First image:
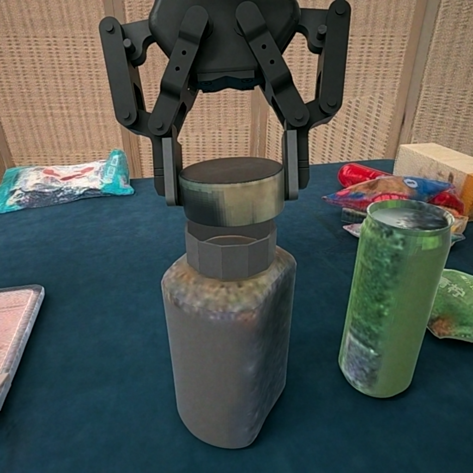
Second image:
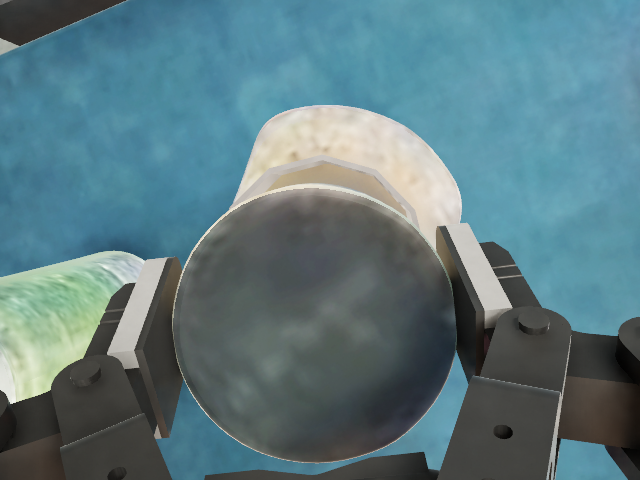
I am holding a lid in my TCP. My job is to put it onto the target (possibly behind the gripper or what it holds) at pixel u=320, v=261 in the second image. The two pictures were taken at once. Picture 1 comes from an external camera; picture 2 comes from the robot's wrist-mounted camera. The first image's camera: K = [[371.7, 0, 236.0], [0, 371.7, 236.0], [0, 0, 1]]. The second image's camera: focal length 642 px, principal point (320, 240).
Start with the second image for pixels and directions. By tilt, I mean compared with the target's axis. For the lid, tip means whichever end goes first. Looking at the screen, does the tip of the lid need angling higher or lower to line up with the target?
Lower
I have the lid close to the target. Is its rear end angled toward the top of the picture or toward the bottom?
Bottom
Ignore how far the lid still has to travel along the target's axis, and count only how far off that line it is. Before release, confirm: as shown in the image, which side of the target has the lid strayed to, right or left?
Left
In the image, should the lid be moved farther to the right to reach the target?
Yes
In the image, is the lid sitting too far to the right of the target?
No
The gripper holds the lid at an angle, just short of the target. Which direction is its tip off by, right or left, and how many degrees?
Left, 4 degrees
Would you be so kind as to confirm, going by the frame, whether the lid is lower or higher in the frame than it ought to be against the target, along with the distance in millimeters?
Lower, 10.0 mm
